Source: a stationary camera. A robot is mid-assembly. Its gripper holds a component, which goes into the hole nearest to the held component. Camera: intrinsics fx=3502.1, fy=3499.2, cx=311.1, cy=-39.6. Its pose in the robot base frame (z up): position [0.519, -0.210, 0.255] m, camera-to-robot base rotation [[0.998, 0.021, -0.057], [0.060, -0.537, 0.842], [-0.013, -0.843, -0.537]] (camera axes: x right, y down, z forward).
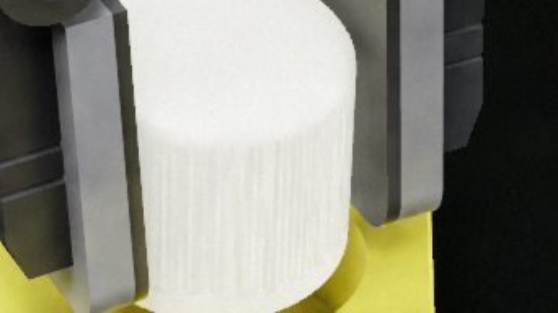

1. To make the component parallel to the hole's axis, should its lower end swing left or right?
right
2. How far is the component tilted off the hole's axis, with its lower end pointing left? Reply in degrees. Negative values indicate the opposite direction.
2
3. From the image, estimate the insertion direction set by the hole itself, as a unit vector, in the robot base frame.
[0.00, 0.00, -1.00]
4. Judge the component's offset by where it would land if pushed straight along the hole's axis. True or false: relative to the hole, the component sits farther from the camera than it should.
True
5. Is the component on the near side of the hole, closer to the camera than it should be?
No
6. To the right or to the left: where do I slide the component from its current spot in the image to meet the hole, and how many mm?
To the right, 1.0 mm
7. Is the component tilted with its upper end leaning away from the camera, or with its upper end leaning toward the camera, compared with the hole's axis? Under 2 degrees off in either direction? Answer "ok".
toward
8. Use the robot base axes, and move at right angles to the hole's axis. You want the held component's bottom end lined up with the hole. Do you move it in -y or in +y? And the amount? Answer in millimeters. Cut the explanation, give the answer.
1.7 mm -y
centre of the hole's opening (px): (223, 257)
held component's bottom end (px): (213, 228)
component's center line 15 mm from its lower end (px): (215, 124)
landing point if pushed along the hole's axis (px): (213, 247)
